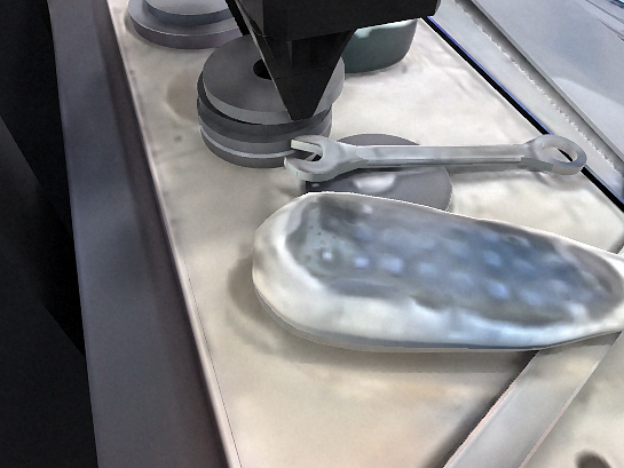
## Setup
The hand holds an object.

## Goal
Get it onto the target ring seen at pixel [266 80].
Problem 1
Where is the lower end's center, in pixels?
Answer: (274, 79)
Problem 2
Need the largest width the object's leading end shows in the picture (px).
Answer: 139 px
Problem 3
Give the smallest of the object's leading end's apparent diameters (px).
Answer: 81 px
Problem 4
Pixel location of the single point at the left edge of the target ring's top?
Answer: (196, 84)
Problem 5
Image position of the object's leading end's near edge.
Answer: (278, 124)
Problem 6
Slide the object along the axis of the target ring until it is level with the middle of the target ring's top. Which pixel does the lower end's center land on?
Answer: (274, 84)
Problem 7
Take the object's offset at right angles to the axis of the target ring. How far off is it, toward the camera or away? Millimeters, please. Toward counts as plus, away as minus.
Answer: +4 mm
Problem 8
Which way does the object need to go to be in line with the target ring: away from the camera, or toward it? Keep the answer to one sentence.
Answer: It needs to go away from the camera.
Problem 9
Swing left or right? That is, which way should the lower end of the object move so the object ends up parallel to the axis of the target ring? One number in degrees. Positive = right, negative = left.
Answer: -1
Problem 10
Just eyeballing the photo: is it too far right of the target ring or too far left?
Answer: It's too far right.
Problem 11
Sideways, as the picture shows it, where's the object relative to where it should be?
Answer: Too far right
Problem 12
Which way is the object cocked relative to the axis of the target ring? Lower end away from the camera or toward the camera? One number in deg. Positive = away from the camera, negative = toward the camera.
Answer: 0
